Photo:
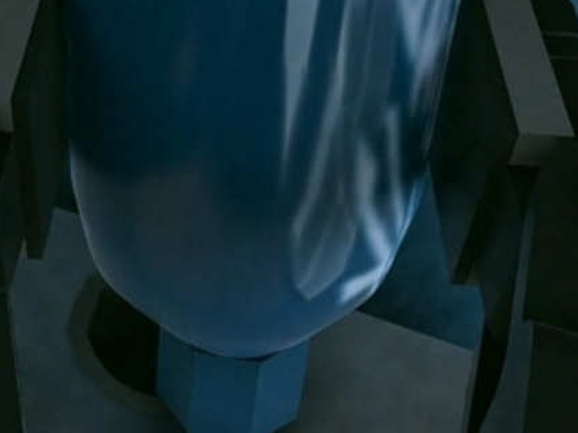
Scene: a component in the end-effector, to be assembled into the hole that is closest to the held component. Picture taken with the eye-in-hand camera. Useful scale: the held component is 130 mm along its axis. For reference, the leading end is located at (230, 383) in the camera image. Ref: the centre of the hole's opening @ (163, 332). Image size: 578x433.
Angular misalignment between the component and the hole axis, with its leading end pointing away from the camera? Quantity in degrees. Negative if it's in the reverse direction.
-1

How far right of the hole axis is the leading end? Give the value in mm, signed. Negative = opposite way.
+12.0

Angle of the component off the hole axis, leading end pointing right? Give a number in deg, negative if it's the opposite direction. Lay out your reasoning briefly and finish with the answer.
Leading end at (230, 383)
50 mm back along its center line: (258, 89)
If it were straight, that would be at (354, 125)
The difference has a component of 102.3 px left
At about 8.68 px/mm, that's 102.3 / 8.68 = 11.8 mm
Its tail end leans asin(11.8 / 50) = 14° that way, so its leading end points right
Final answer: +14

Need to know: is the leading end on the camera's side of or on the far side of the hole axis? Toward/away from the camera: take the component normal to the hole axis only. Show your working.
Leading end at (230, 383), hole at (163, 332)
Gap along the axis ≈ 2.8 mm
Pushed straight in, it lands at (225, 394)
Its miss has a component of 30.3 px towards the camera
Scale that way ≈ 5.38 px/mm
Offset = 30.3 / 5.38 = 5.6 mm
Final answer: camera's side
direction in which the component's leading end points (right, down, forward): [-0.07, 0.83, 0.55]
